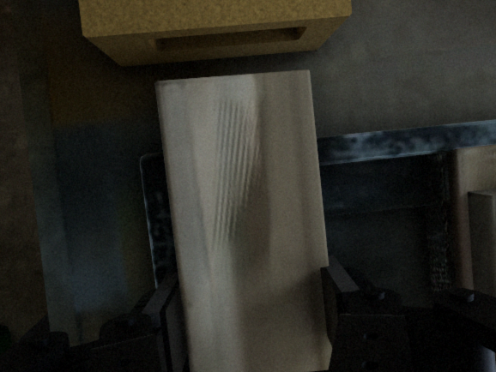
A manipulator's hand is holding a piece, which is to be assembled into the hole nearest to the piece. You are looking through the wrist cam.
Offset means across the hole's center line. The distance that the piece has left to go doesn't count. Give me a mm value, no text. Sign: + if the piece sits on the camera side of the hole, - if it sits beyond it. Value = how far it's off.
6
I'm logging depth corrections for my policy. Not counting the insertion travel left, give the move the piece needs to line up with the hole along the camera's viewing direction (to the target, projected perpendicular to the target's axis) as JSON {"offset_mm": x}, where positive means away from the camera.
{"offset_mm": 6}
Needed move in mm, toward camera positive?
-6 mm
